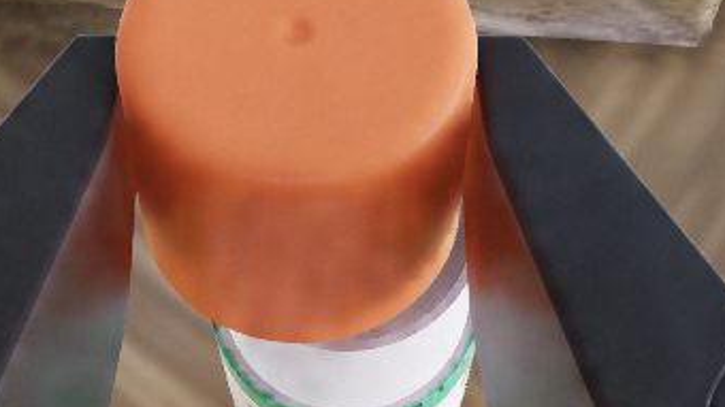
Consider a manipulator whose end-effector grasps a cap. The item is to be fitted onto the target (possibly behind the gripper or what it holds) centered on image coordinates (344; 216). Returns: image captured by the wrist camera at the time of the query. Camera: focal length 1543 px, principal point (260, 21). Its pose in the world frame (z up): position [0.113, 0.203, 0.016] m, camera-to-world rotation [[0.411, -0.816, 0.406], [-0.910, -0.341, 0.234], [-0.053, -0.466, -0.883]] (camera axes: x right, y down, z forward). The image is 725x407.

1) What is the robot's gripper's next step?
Swing the cap's top 9.0° nearer to the camera, pivoting on its lower end. Move the cap 3.6 mm to the right and 0.6 mm nearer to the camera. Then guide it straight on.
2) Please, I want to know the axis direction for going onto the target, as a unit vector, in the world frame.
[0.00, 0.00, -1.00]
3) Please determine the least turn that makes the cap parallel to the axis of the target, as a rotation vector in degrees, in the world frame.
[3, -9, 0]
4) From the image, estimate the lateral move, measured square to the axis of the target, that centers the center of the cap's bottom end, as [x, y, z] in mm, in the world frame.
[1.1, -3.5, 0.0]
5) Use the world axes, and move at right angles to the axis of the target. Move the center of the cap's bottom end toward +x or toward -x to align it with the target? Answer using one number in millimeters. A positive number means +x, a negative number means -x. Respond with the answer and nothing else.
1.1
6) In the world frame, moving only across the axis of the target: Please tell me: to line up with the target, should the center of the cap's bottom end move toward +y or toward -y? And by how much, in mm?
-y, 3.5 mm
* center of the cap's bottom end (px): (300, 198)
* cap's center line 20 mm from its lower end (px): (296, 55)
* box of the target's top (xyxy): [206, 90, 484, 352]
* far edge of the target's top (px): (337, 90)
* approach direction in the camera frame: [0.05, 0.47, 0.88]
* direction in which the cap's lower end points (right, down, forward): [0.03, 0.60, 0.80]
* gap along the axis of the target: 3.0 mm
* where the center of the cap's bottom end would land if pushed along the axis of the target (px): (301, 211)
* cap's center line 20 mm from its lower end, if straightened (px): (291, 94)
